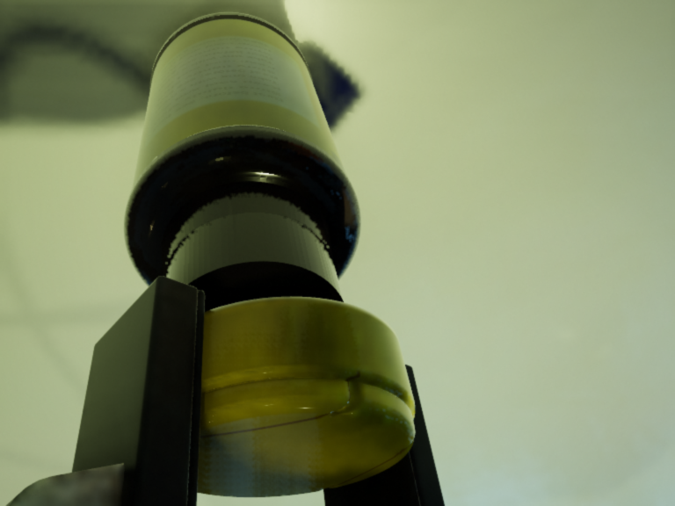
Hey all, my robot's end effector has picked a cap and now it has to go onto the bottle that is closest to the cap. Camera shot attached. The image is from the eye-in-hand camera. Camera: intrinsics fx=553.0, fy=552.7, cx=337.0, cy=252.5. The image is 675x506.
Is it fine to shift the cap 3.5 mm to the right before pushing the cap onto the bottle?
No. That move goes the wrong way. Tilt the cap's tail end 3° to the right and 13° toward the viewer, pivoting on its leading end. Move the cap 3.5 mm to the left. Then slide it straight on.
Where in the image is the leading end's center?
[280, 364]
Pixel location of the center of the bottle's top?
[256, 332]
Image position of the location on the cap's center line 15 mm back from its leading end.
[284, 454]
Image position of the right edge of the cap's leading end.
[398, 355]
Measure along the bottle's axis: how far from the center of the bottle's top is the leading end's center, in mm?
8.3 mm
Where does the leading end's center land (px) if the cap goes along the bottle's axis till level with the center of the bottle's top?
[276, 327]
